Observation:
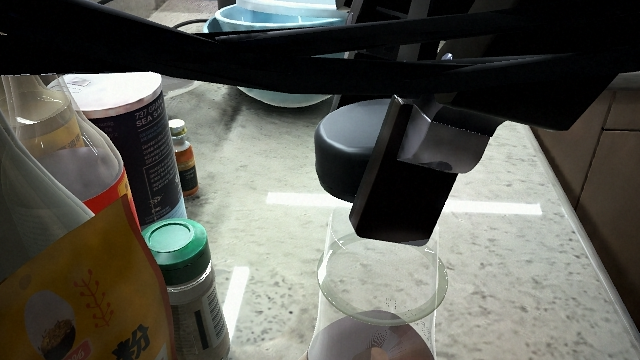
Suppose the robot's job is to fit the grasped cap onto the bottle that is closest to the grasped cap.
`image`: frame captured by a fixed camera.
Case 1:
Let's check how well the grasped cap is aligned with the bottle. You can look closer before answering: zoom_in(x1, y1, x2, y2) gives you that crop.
zoom_in(270, 80, 480, 290)
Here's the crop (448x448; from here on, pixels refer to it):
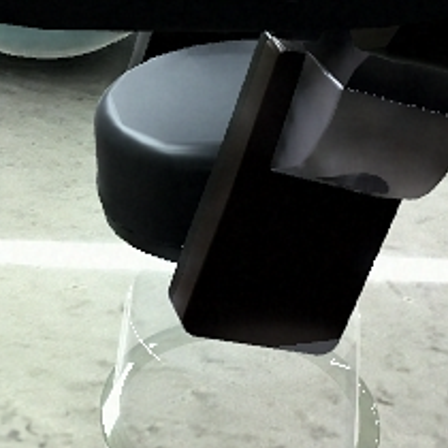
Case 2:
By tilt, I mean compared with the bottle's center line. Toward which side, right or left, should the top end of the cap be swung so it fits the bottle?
right
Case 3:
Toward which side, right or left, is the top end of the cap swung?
left
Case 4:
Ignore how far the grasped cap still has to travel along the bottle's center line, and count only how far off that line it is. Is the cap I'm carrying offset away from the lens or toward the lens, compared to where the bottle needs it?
It's offset away from the lens.
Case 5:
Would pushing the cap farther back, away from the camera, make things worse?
Yes
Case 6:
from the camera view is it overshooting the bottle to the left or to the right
to the left
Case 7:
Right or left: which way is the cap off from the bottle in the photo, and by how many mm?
Left, 1.3 mm
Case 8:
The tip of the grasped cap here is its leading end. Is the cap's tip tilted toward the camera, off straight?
Yes.
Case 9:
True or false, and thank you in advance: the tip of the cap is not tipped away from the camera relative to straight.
True
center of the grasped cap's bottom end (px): (240, 193)
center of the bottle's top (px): (241, 304)
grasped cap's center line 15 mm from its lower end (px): (233, 97)
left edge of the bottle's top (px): (124, 294)
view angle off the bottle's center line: 51 degrees
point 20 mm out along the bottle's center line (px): (252, 175)
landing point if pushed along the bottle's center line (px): (238, 223)
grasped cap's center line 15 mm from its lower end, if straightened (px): (247, 100)
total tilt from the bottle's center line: 8 degrees
